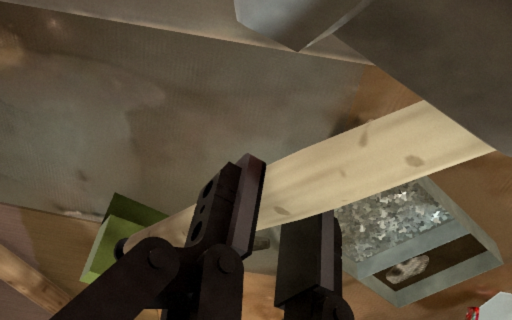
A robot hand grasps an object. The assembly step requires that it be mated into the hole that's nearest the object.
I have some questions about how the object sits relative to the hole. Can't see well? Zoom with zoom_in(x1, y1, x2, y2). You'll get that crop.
zoom_in(80, 210, 180, 310)
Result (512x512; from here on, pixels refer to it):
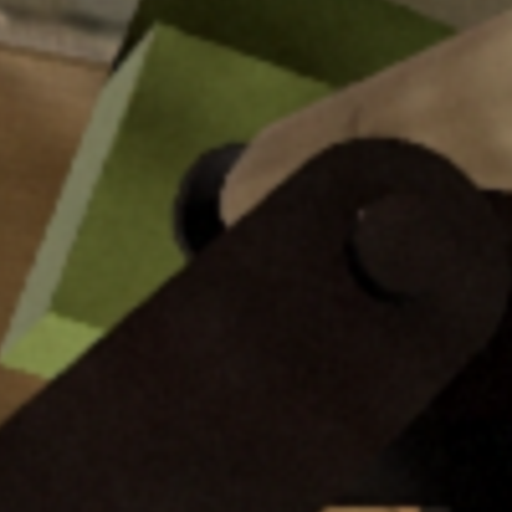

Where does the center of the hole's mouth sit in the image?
(264, 220)

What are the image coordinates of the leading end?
(279, 204)

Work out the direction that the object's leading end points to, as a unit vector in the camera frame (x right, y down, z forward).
[-0.47, 0.26, 0.84]

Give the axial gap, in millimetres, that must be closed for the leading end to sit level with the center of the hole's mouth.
14.8 mm

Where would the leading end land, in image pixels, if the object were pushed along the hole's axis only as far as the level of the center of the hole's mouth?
(250, 227)

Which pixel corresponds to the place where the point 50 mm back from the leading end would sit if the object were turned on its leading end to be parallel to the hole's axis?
(394, 113)

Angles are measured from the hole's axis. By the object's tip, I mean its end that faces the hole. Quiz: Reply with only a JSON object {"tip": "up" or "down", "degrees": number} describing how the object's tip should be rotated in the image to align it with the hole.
{"tip": "down", "degrees": 7}

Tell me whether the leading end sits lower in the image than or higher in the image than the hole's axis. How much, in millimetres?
Lower, 1.2 mm

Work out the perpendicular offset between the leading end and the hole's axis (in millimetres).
2.2 mm
